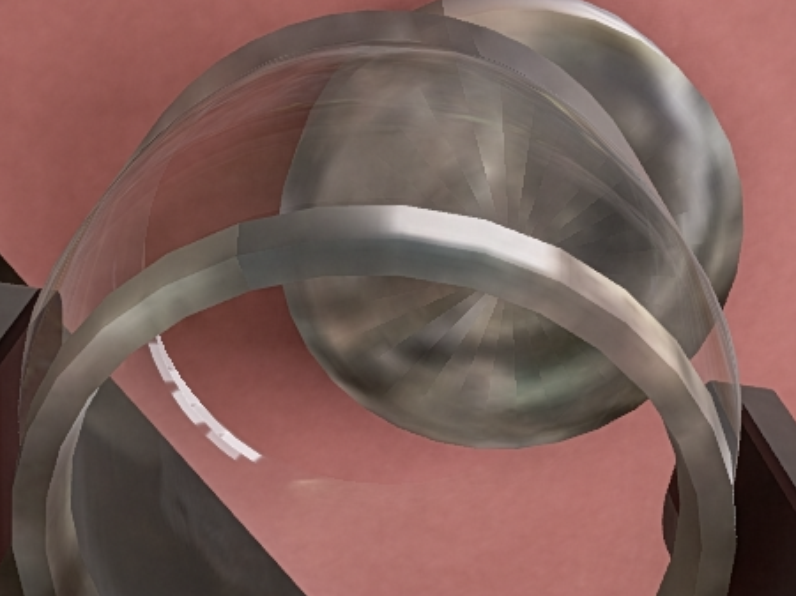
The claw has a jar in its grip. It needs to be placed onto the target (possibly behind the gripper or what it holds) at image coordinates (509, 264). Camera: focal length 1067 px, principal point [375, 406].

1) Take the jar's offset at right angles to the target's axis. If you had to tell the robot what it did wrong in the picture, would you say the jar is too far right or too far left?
I'd say it's too far left.
